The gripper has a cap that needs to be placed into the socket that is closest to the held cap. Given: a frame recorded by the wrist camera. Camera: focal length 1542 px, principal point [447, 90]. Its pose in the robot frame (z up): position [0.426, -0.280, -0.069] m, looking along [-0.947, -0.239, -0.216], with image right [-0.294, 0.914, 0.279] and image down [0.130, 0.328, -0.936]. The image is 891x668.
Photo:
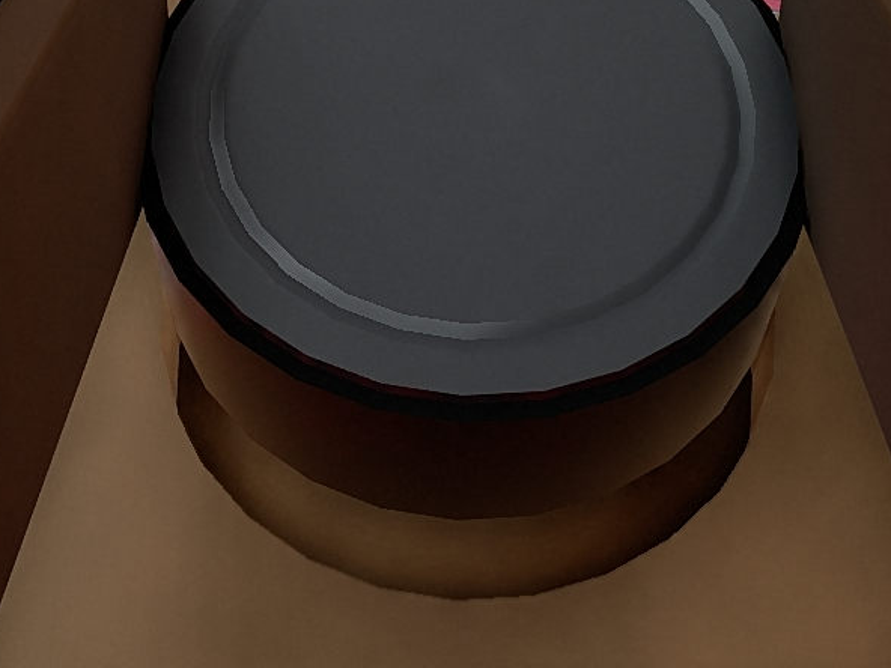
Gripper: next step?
Shift the cap 1.6 mm to the far side. Then slide it straight in.
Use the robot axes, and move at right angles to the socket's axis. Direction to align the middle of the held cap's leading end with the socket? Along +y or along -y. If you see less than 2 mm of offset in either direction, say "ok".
ok
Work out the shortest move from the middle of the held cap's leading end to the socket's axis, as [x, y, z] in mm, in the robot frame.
[-1.2, -0.5, 1.0]
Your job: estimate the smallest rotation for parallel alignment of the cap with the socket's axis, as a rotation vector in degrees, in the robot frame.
[0, -1, 0]
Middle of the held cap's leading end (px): [469, 245]
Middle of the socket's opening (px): [468, 297]
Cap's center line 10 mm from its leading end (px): [473, 145]
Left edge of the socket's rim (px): [163, 280]
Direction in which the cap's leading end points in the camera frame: [-0.01, 0.60, 0.80]
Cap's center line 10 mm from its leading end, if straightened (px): [474, 143]
